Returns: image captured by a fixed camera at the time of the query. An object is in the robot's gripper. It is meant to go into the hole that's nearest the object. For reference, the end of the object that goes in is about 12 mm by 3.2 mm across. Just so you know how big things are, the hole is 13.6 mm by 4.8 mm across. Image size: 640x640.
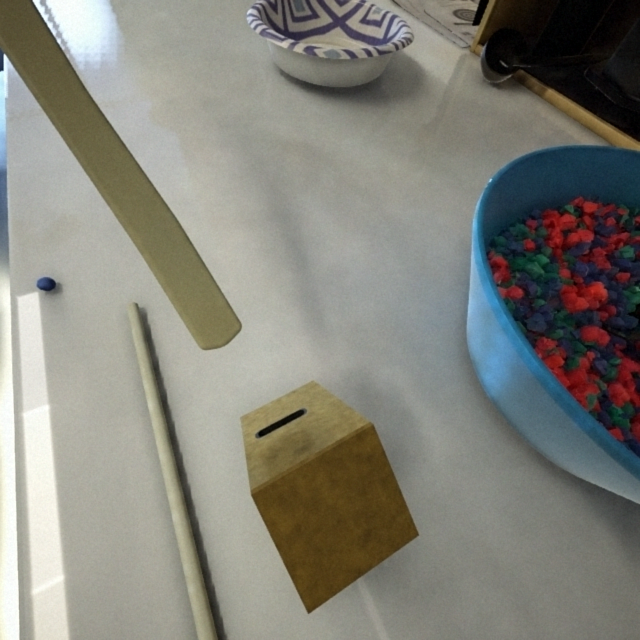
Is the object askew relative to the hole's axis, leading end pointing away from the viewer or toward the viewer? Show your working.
Leading end at [226, 344]
50 mm back along its center line: [110, 145]
If it were straight, that would be at [138, 154]
The difference has a component of 20.7 px toward the viewer
At about 2.59 px/mm, that's 20.7 / 2.59 = 8.0 mm
Its back end leans asin(8.0 / 50) = 9° that way, so its leading end points away from the viewer
So: away
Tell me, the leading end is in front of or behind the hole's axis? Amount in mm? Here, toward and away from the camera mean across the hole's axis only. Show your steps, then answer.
Leading end at [226, 344], hole at [281, 422]
Gap along the axis ≈ 25.4 mm
Pushed straight in, it lands at [266, 430]
Its miss has a component of 0.1 px toward the viewer
Scale that way ≈ 1.34 px/mm
Offset = 0.1 / 1.34 = 0.1 mm
So: in front, 0.1 mm
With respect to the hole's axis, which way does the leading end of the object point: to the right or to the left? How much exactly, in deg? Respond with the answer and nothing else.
right, 5°
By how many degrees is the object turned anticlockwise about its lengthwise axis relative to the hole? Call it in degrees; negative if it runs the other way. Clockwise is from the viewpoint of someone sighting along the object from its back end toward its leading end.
8
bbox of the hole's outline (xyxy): [258, 409, 304, 436]
